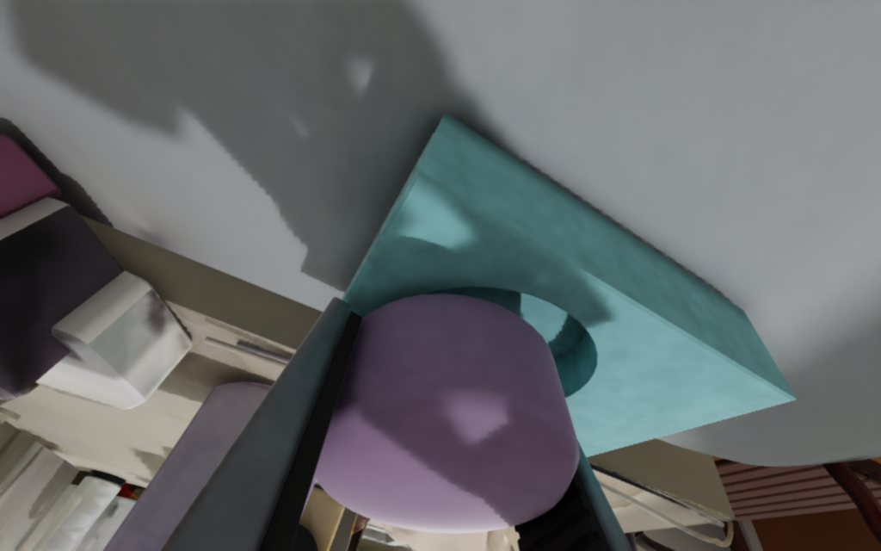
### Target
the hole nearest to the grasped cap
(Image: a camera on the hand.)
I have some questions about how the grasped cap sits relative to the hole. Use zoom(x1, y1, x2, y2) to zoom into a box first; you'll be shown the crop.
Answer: zoom(180, 91, 640, 551)
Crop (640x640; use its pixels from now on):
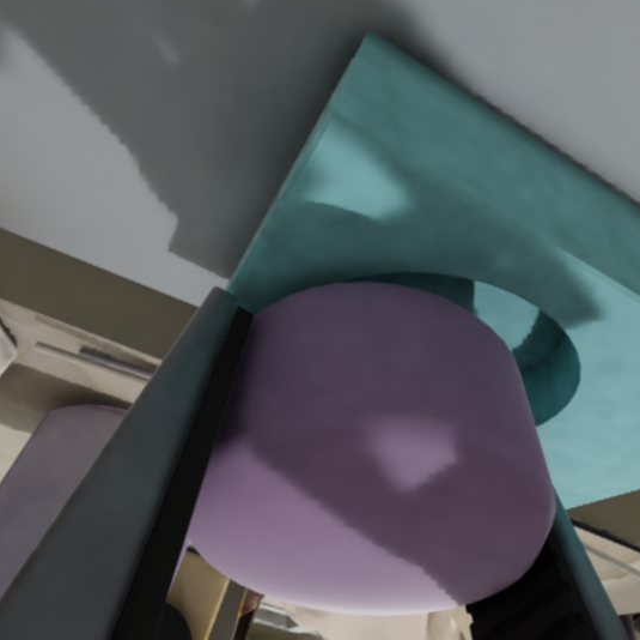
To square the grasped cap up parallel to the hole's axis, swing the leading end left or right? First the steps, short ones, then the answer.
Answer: Leading end at (368, 394)
20 mm back along its center line: (362, 499)
If it were straight, that would be at (347, 506)
The difference has a component of 14.9 px right
At about 6.37 px/mm, that's 14.9 / 6.37 = 2.3 mm
Its tail end leans asin(2.3 / 20) = 7° that way, so its leading end points left
Answer: Right
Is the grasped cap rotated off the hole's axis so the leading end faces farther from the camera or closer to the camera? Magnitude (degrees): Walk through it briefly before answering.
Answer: If it were straight, the grasped cap would be seen about 61° from end-on
It's seen about 51° from end-on
Its tail end leans 61 - 51 = 10° closer to the camera, so its leading end points farther from the camera
Answer: Farther, 10°
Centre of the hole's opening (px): (424, 373)
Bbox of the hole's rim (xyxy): [284, 272, 580, 442]
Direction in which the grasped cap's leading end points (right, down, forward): [0.05, -0.57, 0.82]
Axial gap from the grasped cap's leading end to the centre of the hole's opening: 6.8 mm
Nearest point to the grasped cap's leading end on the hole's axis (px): (421, 404)
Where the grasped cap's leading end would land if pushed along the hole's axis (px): (373, 364)
